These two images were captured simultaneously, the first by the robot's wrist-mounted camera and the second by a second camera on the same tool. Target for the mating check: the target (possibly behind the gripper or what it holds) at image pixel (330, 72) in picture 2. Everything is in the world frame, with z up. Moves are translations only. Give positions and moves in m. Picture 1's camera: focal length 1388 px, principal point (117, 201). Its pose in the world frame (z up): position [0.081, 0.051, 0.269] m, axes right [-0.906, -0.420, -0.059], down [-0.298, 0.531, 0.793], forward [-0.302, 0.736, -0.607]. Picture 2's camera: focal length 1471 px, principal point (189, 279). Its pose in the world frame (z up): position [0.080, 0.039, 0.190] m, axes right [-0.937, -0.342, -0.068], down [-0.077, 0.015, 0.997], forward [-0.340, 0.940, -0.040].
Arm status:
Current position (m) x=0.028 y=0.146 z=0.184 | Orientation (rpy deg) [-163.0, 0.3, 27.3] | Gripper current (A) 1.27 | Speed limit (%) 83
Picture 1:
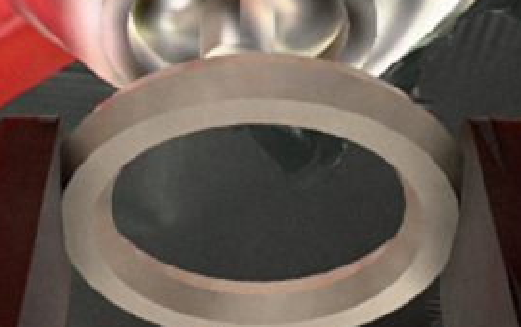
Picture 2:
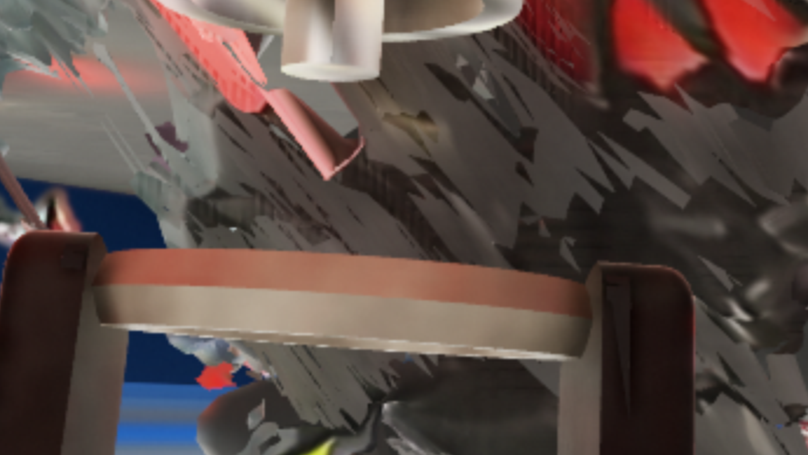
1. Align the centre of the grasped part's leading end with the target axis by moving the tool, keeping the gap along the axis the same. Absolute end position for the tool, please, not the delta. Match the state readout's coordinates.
x=0.030 y=0.147 z=0.184
